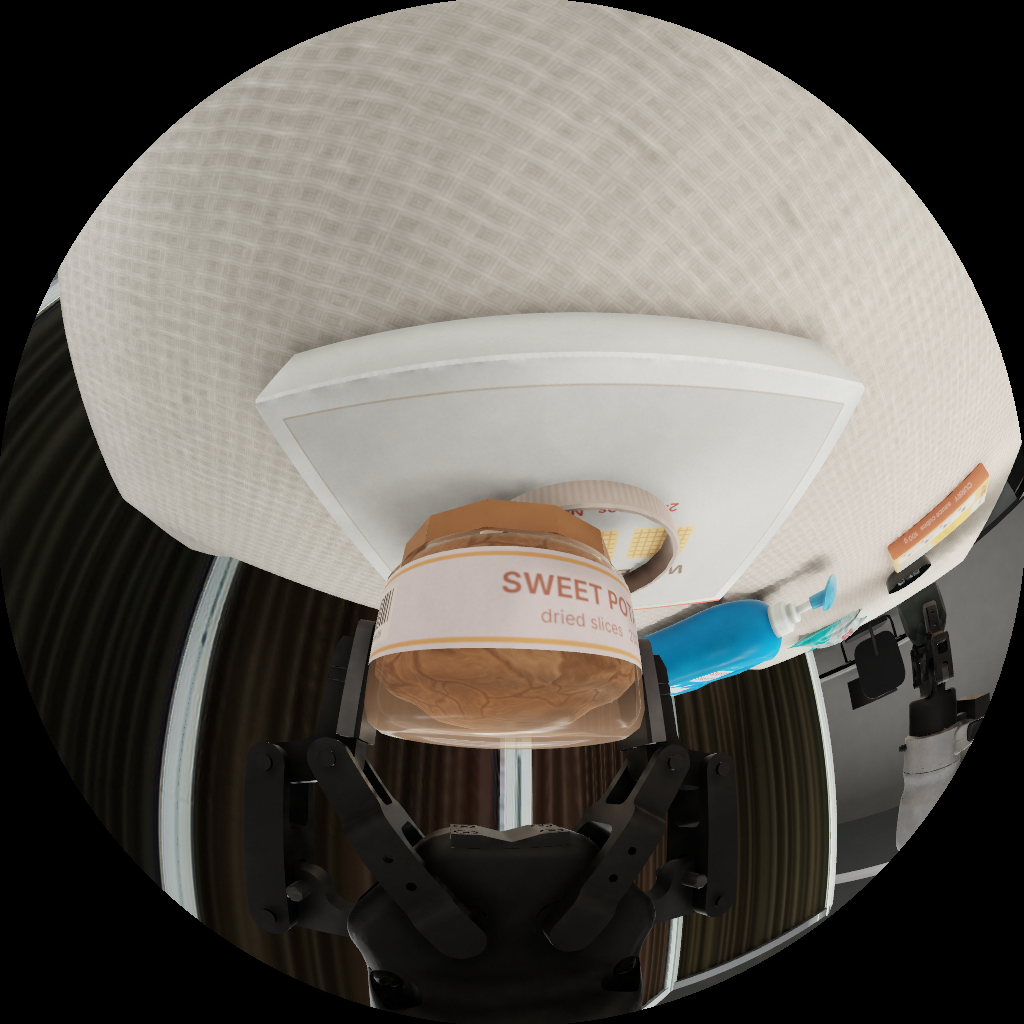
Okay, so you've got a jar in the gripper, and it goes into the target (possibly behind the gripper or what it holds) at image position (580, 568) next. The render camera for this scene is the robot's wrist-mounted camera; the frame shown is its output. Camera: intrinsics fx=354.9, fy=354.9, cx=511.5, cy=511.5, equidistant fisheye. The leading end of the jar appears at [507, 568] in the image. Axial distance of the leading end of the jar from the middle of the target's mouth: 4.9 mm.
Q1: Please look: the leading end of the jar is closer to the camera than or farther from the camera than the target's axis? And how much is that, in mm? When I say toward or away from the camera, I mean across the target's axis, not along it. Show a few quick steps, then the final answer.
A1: Leading end at [507, 568], target at [580, 568]
Gap along the axis ≈ 4.9 mm
Pushed straight in, it lands at [507, 556]
Its miss has a component of 15.7 px closer to the camera
Scale that way ≈ 1.26 px/mm
Offset = 15.7 / 1.26 = 12.5 mm
Answer: closer, 12.5 mm
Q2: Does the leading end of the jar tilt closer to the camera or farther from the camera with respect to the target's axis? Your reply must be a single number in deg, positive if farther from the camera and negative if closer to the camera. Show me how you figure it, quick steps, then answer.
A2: Leading end at [507, 568]
50 mm back along its center line: [504, 704]
If it were straight, that would be at [505, 705]
The difference has a component of 1.1 px closer to the camera
At about 0.53 px/mm, that's 1.1 / 0.53 = 2.1 mm
Its tail end leans asin(2.1 / 50) = 2° that way, so its leading end points farther from the camera
Answer: +2
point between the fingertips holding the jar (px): [507, 632]
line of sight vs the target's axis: 62 degrees
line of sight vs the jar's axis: 59 degrees
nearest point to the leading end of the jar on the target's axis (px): [581, 579]
